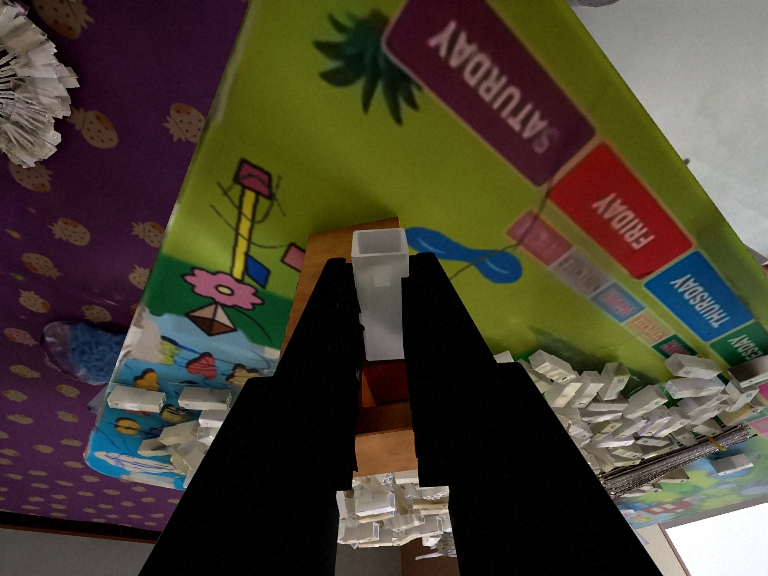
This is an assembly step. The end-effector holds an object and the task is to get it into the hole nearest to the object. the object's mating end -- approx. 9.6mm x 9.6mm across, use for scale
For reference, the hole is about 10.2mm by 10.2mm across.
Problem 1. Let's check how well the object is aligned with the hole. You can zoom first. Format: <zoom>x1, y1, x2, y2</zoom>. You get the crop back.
<zoom>250, 210, 490, 450</zoom>
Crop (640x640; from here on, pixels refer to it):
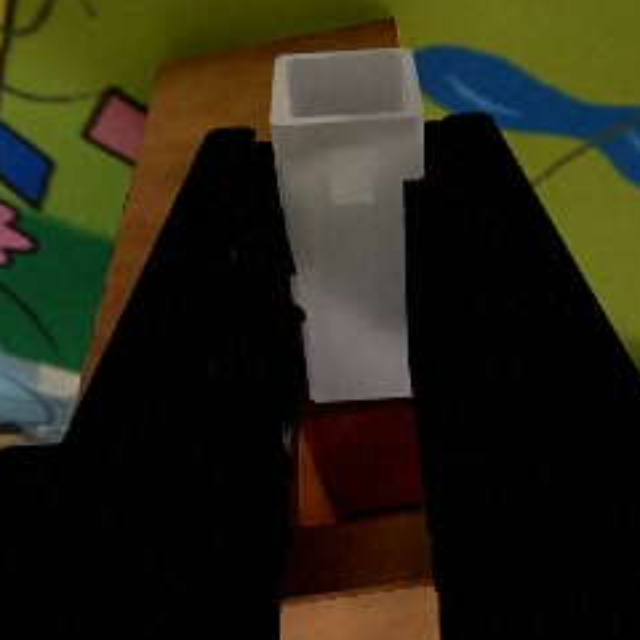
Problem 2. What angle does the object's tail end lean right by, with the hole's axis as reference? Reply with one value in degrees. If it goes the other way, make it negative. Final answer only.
9
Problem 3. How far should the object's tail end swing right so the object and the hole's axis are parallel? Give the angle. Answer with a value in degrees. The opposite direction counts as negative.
-9
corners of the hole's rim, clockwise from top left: (299, 421), (413, 403), (425, 509), (298, 527)
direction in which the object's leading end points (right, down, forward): [0.05, 0.80, 0.60]
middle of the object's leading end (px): (363, 358)
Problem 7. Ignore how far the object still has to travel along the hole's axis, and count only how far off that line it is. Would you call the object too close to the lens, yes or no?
No
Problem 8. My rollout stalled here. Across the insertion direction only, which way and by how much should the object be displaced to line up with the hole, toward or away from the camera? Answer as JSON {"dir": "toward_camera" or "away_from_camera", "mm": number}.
{"dir": "toward_camera", "mm": 5.2}
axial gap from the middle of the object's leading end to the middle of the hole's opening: 6.1 mm
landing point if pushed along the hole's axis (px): (376, 403)
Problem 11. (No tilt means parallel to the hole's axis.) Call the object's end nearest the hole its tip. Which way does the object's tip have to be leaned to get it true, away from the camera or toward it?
Away
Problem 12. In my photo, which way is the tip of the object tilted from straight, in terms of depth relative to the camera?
Toward the camera
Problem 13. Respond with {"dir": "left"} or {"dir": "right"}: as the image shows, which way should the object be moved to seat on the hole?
{"dir": "left"}
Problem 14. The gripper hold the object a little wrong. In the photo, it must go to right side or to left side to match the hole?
Left side
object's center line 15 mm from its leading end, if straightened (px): (324, 227)
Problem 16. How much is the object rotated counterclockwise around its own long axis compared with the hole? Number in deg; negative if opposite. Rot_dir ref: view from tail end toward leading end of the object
0
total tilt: 9°
